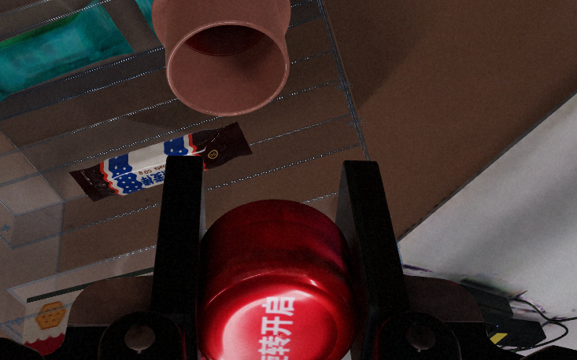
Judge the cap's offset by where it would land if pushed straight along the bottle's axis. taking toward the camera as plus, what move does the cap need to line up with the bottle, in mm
+20.6 mm
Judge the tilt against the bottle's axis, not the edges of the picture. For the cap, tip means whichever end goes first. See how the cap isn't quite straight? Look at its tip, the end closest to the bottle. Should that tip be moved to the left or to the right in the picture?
Left
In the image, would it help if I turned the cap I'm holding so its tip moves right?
No
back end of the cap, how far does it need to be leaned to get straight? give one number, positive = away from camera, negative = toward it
+15°
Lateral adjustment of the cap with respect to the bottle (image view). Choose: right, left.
Left
